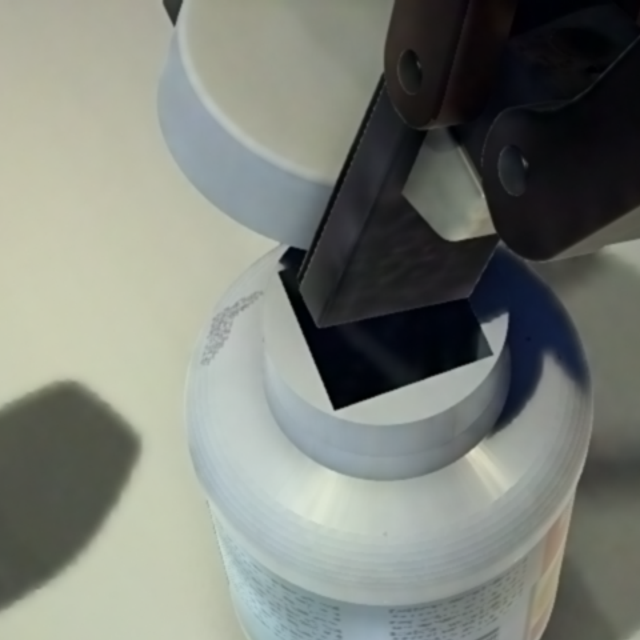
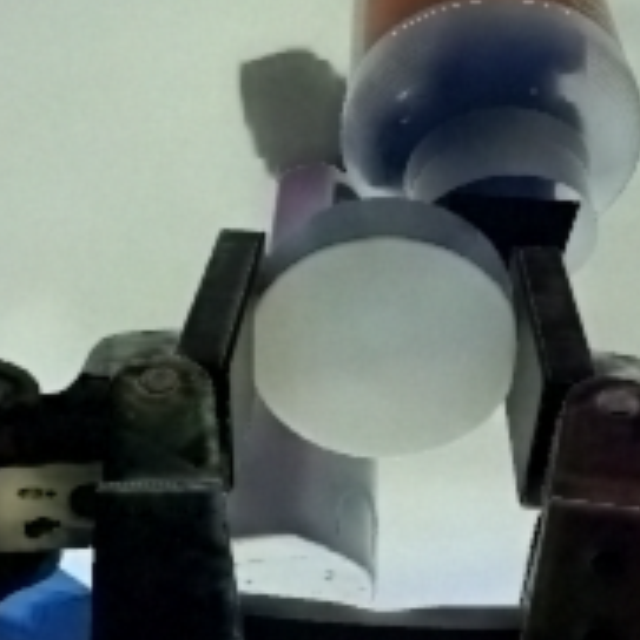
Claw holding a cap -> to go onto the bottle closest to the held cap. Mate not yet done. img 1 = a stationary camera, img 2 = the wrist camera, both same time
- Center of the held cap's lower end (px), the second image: [384, 312]
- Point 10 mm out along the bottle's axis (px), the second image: [509, 288]
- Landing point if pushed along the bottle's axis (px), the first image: [320, 191]

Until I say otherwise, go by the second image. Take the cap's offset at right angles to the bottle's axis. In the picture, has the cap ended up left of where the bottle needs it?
Yes

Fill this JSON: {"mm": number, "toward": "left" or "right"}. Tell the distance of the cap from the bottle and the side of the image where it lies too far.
{"mm": 19.5, "toward": "left"}
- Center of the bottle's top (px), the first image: [384, 312]
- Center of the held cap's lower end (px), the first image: [314, 125]
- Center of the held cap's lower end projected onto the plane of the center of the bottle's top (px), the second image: [385, 239]

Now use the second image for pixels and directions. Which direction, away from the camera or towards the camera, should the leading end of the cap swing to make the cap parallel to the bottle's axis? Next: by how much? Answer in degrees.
Towards, 21°

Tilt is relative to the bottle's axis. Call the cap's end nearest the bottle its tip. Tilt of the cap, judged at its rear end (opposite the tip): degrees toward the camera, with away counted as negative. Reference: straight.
21°
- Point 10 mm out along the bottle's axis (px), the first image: [382, 273]
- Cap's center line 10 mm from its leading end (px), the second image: [383, 348]
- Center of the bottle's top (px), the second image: [505, 241]

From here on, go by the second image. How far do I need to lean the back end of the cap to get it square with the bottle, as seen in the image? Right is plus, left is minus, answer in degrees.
-2°

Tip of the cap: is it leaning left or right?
Left.
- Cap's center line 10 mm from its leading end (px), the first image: [338, 68]

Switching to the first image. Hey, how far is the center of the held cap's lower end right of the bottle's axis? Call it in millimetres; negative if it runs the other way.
-7.1

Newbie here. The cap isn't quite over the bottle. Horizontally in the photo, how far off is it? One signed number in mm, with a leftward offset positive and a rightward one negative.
+7.1 mm
